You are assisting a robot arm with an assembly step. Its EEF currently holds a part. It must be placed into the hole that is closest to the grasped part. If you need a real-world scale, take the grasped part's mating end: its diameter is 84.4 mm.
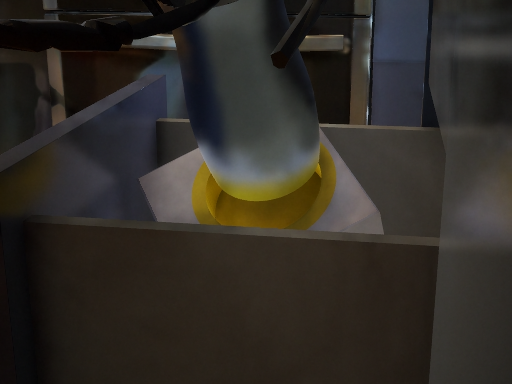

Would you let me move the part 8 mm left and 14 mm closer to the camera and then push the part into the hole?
No. Tilt the part's rear end 4° left and 6° closer to the camera, pivoting on its leading end. Then make that move, and slide it straight in.
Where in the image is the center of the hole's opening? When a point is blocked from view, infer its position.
x=262, y=183
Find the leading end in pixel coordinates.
x=265, y=160
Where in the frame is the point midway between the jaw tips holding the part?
x=173, y=10
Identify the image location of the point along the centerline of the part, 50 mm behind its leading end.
x=252, y=109
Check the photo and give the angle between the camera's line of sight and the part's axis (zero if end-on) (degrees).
46°
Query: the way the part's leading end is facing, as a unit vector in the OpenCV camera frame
[0.19, 0.67, 0.72]
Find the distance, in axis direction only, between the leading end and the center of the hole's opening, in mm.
6 mm
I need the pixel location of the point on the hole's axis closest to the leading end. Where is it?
x=260, y=178
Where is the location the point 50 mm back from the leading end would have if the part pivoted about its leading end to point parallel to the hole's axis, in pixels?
x=249, y=116
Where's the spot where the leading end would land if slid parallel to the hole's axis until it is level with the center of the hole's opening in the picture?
x=267, y=166
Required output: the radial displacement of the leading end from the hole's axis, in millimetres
16 mm
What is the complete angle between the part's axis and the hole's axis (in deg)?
8°
